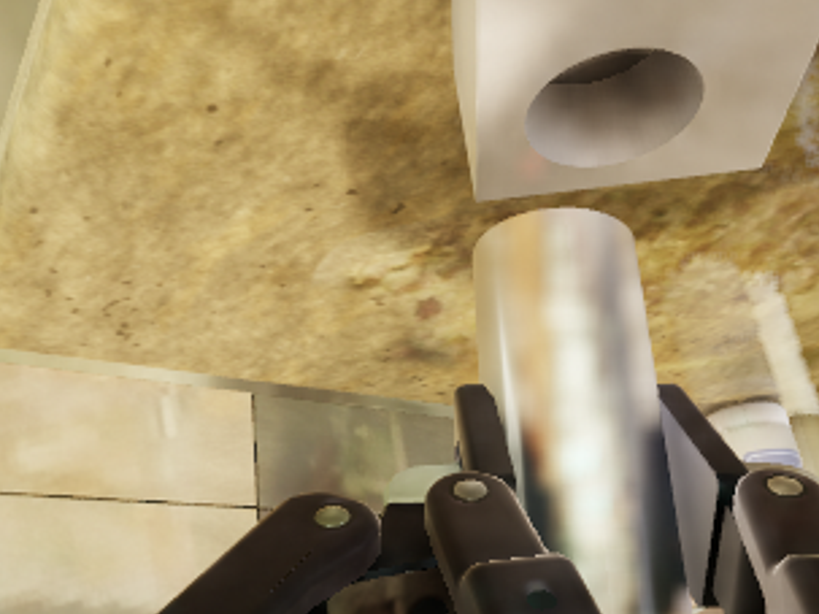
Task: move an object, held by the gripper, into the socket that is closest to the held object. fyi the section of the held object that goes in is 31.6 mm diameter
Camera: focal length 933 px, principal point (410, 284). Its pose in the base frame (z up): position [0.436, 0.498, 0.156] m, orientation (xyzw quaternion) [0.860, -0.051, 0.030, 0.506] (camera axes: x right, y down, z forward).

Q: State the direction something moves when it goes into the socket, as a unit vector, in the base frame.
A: [0.00, 0.00, -1.00]

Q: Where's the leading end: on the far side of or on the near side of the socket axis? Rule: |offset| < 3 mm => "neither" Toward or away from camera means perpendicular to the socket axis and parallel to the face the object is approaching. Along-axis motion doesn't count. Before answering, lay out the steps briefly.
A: Leading end at (552, 249), socket at (613, 112)
Gap along the axis ≈ 24.7 mm
Pushed straight in, it lands at (531, 148)
Its miss has a component of 14.0 px to the far side
Scale that way ≈ 2.94 px/mm
Offset = 14.0 / 2.94 = 4.8 mm
=> far side

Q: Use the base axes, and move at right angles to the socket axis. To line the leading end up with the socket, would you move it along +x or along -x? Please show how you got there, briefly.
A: Move right ≈ 17.7 mm, along [0.97, 0.23, 0.00]
Move to the far side ≈ -4.8 mm, along [0.23, -0.97, 0.00]
x: 17.7 × 0.97 + -4.8 × 0.23 = 16.1 mm
=> +x

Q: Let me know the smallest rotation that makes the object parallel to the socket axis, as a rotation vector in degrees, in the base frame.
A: [-1, 5, 0]

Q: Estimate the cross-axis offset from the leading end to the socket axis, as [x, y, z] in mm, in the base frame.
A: [16.1, 8.7, 0.0]

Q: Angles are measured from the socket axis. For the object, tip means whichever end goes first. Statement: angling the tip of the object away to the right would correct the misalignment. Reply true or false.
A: false

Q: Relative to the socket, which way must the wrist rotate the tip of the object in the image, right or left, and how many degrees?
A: Left, 5 degrees

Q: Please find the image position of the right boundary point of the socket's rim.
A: (705, 88)

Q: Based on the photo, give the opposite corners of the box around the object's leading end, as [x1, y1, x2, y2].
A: [472, 205, 633, 287]

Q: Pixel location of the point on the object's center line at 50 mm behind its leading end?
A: (578, 503)

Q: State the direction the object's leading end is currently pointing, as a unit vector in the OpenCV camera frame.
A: [-0.02, -0.88, 0.48]

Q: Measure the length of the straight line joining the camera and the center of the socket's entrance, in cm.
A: 19.4 cm
